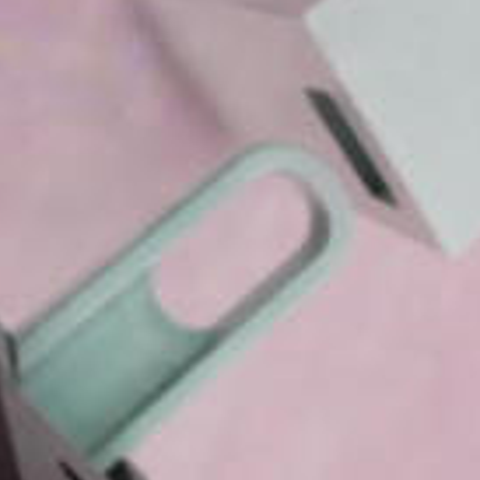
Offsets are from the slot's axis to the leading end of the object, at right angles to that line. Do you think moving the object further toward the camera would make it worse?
Yes
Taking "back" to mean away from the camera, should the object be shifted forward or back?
back
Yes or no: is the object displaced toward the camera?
Yes
